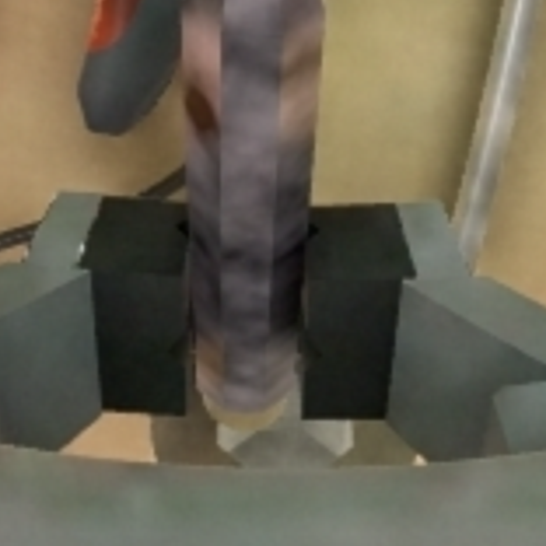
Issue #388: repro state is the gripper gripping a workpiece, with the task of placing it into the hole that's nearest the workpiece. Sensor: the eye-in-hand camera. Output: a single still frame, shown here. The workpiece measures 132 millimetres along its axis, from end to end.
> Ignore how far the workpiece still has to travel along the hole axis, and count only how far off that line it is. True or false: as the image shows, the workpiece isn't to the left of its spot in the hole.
False

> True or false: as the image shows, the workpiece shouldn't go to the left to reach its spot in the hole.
True

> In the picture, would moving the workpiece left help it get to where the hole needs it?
No

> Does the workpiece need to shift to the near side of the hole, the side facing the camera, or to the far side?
near
